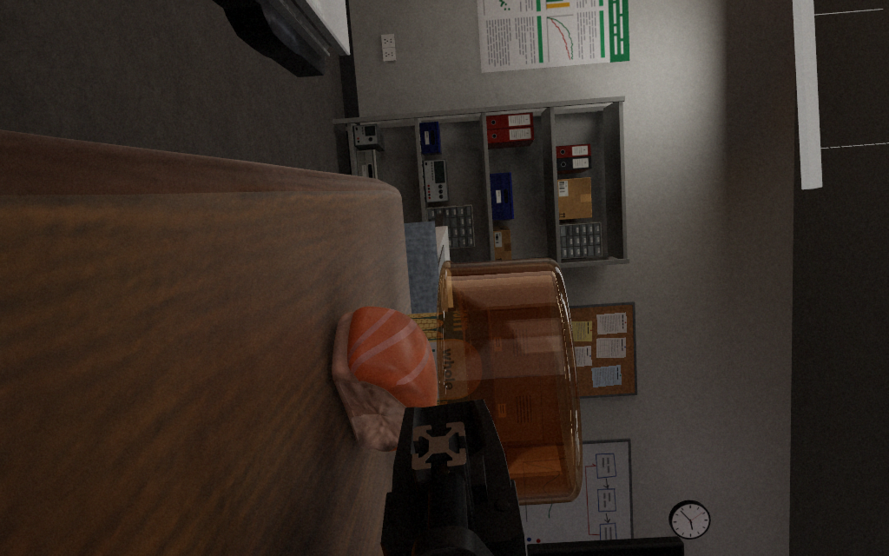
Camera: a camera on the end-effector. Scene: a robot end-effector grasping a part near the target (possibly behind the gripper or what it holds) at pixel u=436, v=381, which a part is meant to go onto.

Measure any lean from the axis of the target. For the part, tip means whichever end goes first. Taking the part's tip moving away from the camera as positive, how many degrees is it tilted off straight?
5°
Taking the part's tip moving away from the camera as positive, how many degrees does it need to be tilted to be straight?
-5°
